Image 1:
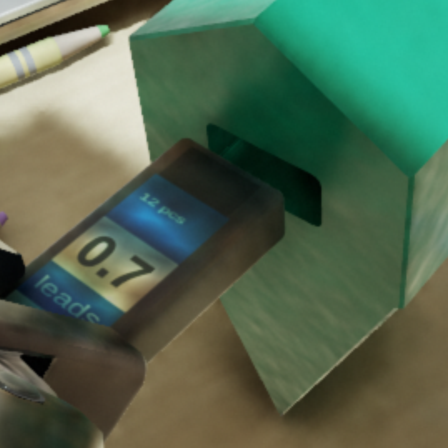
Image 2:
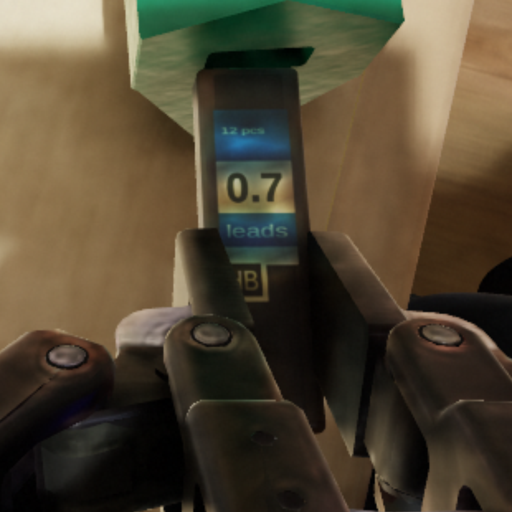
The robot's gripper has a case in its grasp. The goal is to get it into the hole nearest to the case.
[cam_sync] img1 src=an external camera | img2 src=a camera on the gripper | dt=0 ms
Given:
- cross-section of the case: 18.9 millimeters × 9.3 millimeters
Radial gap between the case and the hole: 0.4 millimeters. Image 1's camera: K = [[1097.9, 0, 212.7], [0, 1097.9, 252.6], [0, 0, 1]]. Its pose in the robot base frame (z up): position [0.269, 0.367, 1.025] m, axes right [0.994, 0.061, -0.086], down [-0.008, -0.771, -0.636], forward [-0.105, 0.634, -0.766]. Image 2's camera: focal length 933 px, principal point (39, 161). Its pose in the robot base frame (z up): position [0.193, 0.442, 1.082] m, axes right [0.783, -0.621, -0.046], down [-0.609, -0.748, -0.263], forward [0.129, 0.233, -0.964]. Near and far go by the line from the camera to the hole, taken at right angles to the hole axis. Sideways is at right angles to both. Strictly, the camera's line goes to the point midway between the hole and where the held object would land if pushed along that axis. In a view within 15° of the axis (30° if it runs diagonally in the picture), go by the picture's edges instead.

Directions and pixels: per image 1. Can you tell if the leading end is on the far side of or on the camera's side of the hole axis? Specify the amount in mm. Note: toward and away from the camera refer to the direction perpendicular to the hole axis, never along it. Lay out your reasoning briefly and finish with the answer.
Image 1: leading end at (237, 183), hole at (263, 174)
Image 2: leading end at (243, 74), hole at (257, 59)
Let g be the gap along the axis, d the offset away from image 1's camera, and s the offset downward in image 1
s ≈ -1.7 mm
In image 1 it looks 3.4 mm out along the axis: 0.85 g + 0.52 d = 3.4
In image 2 it looks -2.9 mm across the axis (right is positive): -0.7 d + 0.71 s = -2.9
Solving: g = 2.5 mm, d = 2.4 mm
Answer: Far side, 2.4 mm
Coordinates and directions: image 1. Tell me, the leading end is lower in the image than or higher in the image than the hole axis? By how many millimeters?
Higher, 1.7 mm
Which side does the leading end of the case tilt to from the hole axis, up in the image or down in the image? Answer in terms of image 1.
Down
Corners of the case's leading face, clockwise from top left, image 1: (184, 130), (288, 190), (290, 236), (190, 176)
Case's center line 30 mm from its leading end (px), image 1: (82, 318)
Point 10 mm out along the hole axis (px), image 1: (217, 219)
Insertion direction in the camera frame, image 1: [0.63, -0.63, 0.45]
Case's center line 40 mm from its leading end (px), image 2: (256, 284)
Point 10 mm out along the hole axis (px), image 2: (263, 109)
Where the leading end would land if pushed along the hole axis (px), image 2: (242, 62)
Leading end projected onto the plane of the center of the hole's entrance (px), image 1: (248, 172)
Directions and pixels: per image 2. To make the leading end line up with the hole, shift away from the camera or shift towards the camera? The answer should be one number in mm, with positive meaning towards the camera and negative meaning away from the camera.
0.5
